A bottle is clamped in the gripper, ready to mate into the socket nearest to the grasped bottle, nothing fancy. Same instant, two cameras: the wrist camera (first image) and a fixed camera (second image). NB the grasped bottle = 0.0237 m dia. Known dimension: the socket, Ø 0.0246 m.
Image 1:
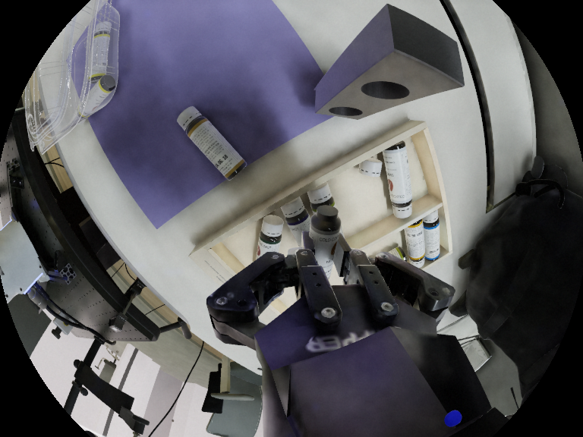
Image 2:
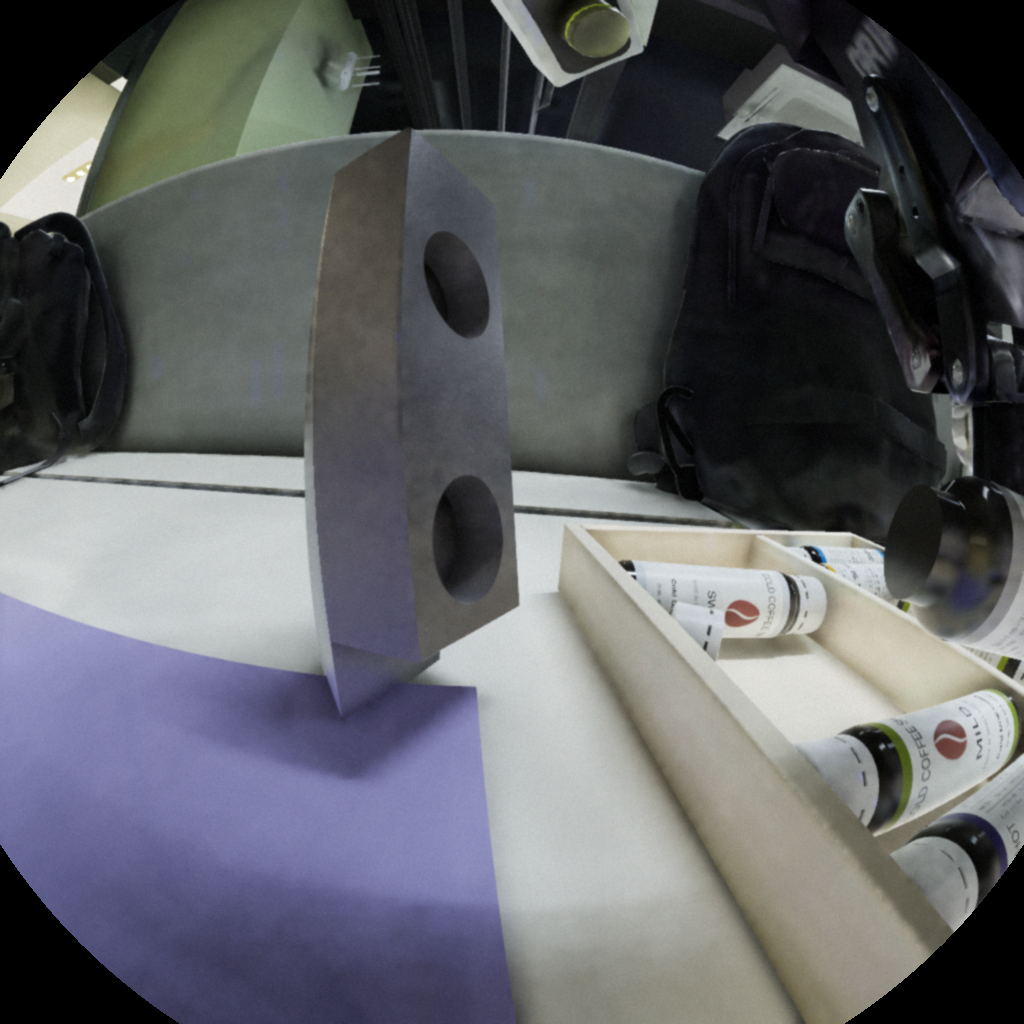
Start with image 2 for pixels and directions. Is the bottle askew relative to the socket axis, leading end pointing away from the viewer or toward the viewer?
toward

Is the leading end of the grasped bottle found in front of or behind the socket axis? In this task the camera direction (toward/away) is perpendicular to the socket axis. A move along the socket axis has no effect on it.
in front

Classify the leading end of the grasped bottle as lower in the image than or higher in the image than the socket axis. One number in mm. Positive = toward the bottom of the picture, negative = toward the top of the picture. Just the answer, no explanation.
2.2

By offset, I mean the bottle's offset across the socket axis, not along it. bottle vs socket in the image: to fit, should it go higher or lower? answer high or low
high
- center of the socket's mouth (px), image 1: (345, 111)
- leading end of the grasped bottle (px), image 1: (327, 210)
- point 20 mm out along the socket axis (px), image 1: (344, 138)
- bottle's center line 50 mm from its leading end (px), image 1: (320, 260)
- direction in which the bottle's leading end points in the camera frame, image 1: [0.03, -0.85, -0.53]
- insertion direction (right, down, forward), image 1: [0.05, -0.96, -0.27]
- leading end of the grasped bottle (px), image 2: (910, 541)
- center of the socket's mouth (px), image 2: (472, 539)
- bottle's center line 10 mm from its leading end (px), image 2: (958, 557)
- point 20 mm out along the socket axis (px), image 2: (572, 538)
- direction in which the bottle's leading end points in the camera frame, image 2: [-0.89, -0.24, 0.38]
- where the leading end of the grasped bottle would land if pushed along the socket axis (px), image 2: (446, 550)
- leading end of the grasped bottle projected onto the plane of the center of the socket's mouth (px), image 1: (334, 110)
